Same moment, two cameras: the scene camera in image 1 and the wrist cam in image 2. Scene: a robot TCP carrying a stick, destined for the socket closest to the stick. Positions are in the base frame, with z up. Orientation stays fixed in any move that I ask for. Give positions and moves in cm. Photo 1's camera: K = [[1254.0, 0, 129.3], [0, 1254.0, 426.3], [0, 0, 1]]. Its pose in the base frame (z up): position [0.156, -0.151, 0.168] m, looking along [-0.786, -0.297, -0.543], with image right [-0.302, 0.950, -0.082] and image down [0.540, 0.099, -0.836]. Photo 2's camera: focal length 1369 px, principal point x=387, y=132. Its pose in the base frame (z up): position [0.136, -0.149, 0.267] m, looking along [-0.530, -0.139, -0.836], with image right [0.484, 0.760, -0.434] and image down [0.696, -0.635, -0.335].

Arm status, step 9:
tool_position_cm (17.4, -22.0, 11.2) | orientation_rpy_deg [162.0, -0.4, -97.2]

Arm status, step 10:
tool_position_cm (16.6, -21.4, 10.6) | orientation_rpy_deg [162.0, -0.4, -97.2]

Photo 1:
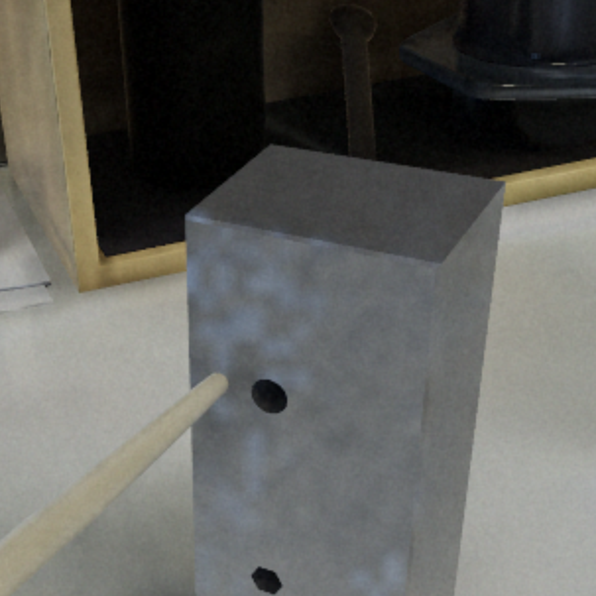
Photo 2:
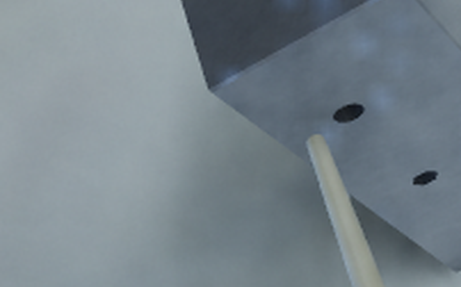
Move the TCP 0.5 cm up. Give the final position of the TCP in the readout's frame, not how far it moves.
(16.6, -21.4, 11.1)
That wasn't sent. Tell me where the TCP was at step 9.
(17.4, -22.0, 11.2)
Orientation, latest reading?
[162.0, -0.4, -97.2]
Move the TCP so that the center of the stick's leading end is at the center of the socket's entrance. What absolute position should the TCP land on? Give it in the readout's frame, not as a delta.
(16.5, -20.7, 10.4)
